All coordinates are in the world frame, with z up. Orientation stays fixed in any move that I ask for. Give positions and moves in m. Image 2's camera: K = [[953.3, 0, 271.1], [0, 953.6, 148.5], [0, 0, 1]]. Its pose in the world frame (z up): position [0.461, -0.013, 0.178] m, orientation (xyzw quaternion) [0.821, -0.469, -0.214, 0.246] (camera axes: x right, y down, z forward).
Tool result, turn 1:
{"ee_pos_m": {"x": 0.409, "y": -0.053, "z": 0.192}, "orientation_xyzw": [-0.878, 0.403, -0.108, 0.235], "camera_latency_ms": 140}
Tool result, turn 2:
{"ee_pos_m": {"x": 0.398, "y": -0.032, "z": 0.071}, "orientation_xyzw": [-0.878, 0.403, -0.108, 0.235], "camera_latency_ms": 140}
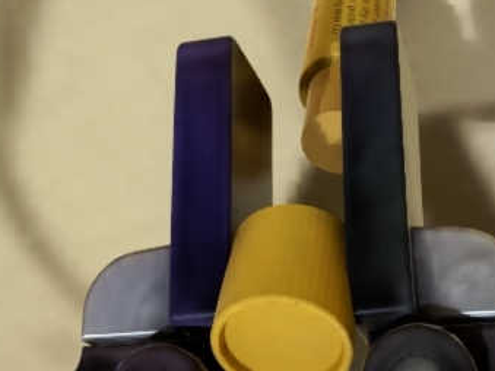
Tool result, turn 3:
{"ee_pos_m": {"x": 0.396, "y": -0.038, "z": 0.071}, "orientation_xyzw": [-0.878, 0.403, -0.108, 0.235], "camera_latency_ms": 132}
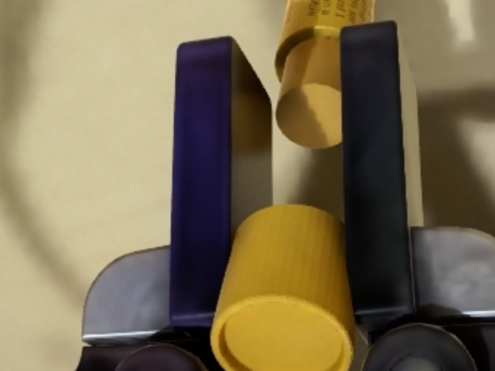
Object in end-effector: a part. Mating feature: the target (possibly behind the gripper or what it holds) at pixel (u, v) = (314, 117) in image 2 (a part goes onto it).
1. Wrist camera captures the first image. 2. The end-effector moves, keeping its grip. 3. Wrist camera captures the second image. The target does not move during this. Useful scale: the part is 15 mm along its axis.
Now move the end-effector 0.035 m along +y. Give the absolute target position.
{"x": 0.396, "y": -0.003, "z": 0.071}
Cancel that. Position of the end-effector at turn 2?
{"x": 0.398, "y": -0.032, "z": 0.071}
